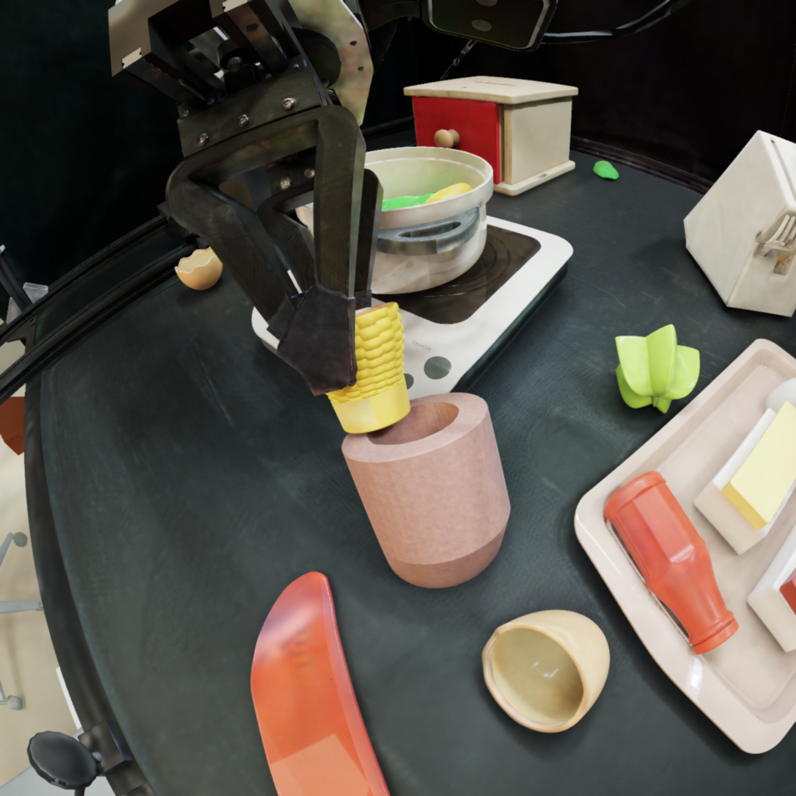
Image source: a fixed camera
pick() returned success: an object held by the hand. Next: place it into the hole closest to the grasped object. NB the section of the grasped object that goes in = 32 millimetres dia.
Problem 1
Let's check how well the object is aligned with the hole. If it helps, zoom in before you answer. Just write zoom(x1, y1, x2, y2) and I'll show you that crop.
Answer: zoom(240, 290, 490, 540)
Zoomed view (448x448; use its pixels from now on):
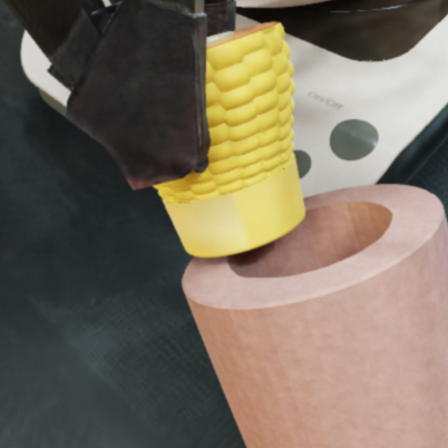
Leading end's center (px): (245, 231)
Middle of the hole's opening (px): (309, 237)
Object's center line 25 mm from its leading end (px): (208, 116)
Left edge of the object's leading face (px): (185, 249)
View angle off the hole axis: 70°
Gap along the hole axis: 1.2 mm
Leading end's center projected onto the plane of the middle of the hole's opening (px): (247, 236)
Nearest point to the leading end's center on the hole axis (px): (307, 231)
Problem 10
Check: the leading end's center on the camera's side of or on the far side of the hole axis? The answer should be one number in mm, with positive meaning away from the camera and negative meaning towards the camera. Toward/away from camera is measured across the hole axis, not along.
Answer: 12.2
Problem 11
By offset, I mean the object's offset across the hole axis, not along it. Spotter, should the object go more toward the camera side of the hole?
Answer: Yes
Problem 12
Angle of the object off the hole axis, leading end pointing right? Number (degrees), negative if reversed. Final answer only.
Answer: -1
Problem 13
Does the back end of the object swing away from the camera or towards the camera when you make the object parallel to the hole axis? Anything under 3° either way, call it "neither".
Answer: neither
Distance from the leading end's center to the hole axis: 16.9 mm
